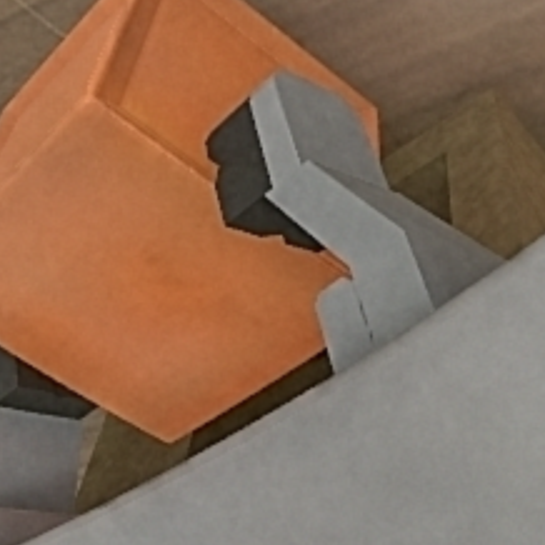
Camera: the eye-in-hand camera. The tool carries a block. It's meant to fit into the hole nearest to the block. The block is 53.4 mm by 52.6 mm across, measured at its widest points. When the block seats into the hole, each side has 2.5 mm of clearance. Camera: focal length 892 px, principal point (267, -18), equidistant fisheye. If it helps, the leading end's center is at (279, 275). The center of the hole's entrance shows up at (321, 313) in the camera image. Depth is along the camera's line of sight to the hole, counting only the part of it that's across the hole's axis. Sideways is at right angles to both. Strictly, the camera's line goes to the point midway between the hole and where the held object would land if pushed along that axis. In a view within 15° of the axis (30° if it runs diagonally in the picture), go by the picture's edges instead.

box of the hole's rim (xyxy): [178, 151, 461, 485]
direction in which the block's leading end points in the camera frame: [0.75, 0.62, 0.24]
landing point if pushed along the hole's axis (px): (316, 310)

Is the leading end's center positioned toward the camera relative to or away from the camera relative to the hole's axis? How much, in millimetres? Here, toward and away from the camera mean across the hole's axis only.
away, 2.4 mm

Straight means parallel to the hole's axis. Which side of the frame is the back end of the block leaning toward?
Left

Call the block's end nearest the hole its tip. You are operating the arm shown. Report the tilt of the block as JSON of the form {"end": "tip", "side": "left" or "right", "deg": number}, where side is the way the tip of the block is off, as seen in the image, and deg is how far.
{"end": "tip", "side": "right", "deg": 9}

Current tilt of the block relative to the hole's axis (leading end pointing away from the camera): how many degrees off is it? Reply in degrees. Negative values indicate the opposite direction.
1

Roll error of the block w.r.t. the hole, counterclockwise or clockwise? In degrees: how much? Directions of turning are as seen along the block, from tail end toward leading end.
clockwise, 1°
